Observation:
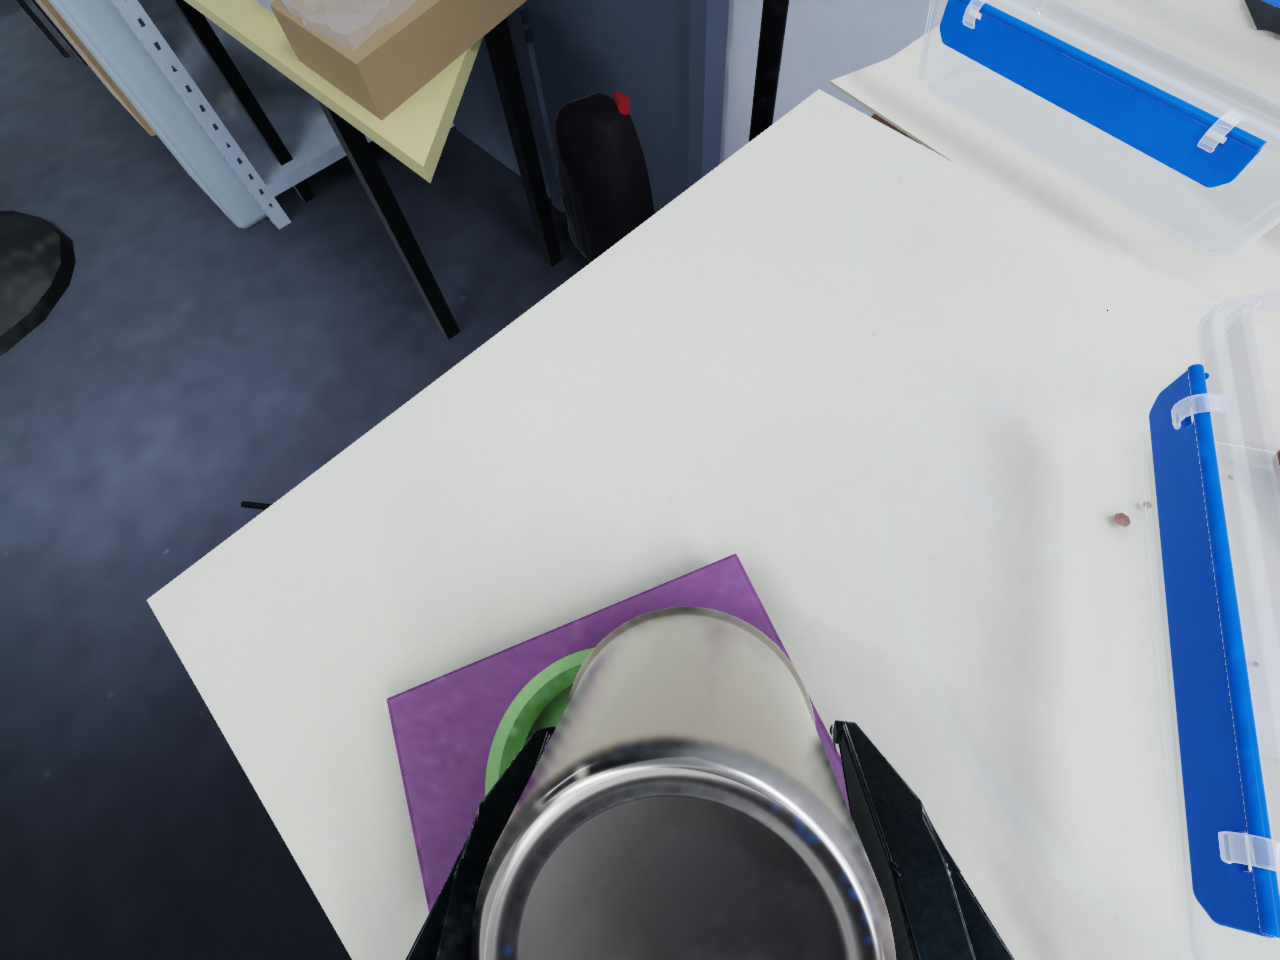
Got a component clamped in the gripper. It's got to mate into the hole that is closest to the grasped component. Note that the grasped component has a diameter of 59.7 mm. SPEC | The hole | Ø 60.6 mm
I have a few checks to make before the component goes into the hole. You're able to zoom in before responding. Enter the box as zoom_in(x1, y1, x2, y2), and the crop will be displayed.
zoom_in(400, 280, 1080, 960)
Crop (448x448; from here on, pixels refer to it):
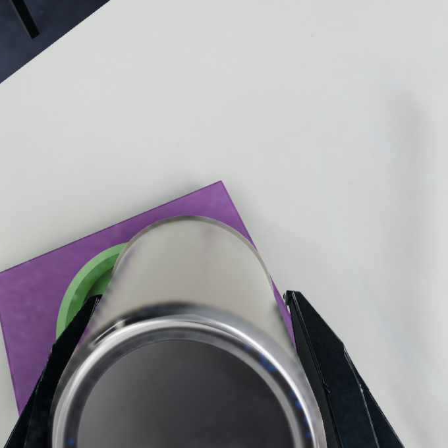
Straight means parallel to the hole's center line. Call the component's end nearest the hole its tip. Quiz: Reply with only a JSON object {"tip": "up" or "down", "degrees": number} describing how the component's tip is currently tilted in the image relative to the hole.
{"tip": "up", "degrees": 22}
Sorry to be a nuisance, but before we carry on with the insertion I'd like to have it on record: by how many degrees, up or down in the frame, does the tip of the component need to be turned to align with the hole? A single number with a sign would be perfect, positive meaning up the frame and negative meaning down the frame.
-22°
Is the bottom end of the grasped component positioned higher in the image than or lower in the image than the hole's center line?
higher
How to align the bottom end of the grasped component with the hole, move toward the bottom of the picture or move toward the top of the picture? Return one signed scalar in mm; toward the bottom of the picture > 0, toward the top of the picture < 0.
8
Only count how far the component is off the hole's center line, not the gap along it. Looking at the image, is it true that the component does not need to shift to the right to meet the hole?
Yes
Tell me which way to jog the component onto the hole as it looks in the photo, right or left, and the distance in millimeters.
Left, 21 millimeters
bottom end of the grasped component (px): (189, 298)
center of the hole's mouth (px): (138, 325)
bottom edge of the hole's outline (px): (136, 414)
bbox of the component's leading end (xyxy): [109, 215, 273, 383]
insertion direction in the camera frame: [0.06, 0.45, 0.89]
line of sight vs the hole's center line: 6°
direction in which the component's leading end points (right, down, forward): [0.09, 0.08, 0.99]
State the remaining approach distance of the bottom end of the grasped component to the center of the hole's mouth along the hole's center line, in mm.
Unclear from nearly end-on: probably 17 to 36 mm. A look from the side would settle it.
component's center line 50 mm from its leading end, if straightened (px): (191, 282)
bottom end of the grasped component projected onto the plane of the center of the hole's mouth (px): (189, 302)
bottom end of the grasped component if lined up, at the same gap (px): (130, 324)
